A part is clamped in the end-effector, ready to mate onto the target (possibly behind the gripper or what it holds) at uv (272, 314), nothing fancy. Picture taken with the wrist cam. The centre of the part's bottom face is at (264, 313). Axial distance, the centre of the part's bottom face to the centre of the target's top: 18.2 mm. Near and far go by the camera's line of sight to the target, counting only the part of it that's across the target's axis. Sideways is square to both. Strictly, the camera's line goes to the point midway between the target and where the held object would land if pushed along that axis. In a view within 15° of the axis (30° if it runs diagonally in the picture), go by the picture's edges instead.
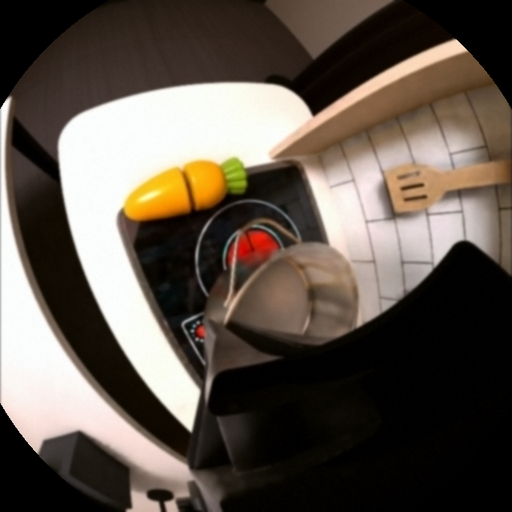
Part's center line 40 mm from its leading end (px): (295, 330)
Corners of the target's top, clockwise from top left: (121, 216), (297, 164), (349, 354), (244, 433)
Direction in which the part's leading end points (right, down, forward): [-0.50, -0.06, 0.86]
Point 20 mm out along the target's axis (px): (283, 320)
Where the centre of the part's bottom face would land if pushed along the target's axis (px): (255, 308)
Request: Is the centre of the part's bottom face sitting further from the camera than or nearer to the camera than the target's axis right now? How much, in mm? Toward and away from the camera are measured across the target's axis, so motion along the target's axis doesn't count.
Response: Nearer, 20 mm
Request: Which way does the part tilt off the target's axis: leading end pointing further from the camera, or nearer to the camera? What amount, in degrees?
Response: Nearer, 5°
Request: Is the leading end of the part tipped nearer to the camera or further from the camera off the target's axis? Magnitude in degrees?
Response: Nearer, 5°
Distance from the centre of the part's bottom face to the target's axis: 20 mm
